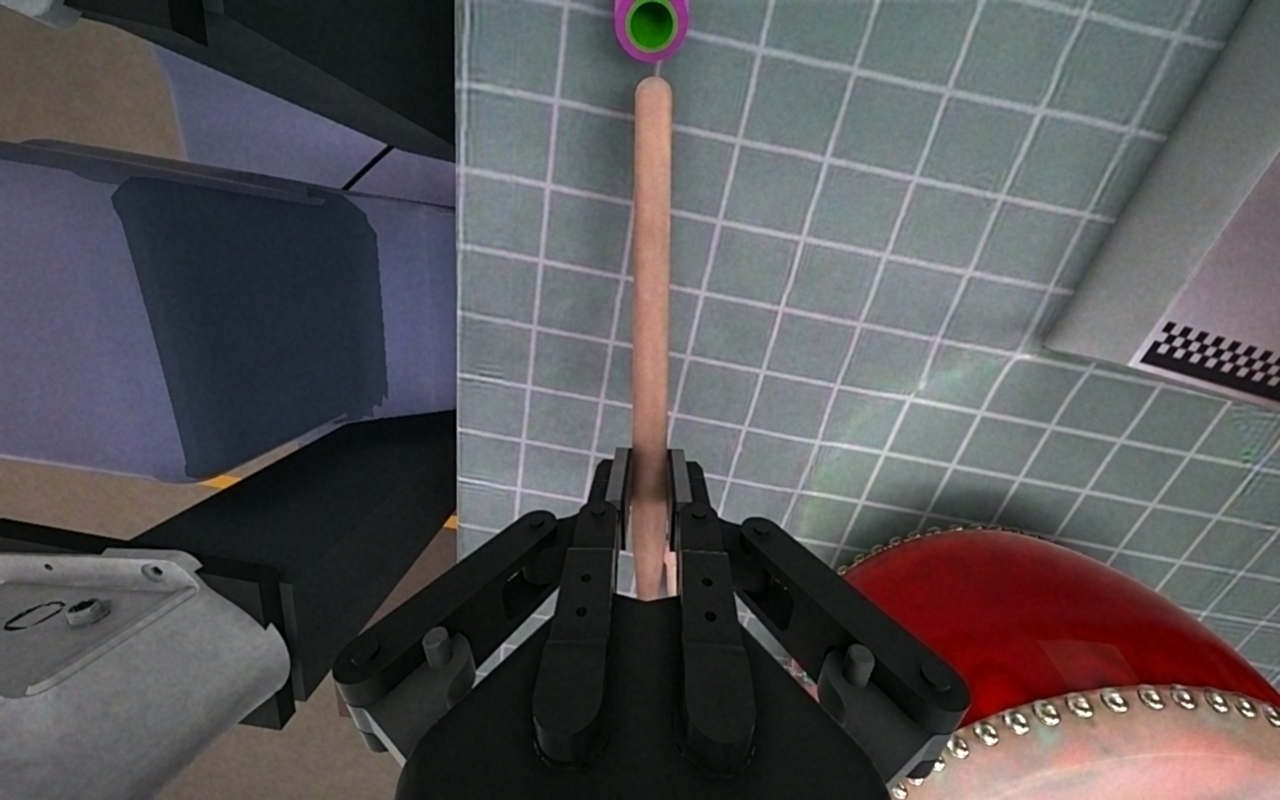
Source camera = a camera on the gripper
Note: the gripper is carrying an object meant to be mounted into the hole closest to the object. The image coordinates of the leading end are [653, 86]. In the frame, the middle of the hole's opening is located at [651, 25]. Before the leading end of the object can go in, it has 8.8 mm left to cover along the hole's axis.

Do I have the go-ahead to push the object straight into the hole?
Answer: Not yet. Tilt the object's back end 10° nearer to the camera, pivoting on its leading end. Move the object 0.8 mm to the left and 16.2 mm nearer to the camera. Then slide it straight in.

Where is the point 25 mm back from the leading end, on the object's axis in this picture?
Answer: [653, 147]

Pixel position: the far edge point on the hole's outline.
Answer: [651, 47]

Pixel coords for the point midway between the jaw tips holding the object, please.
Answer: [649, 476]

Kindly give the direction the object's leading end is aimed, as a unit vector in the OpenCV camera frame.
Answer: [0.01, -1.00, -0.03]

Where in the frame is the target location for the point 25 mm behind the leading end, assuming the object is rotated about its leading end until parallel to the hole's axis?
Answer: [653, 139]

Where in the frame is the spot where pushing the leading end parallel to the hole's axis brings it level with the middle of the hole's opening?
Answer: [653, 67]
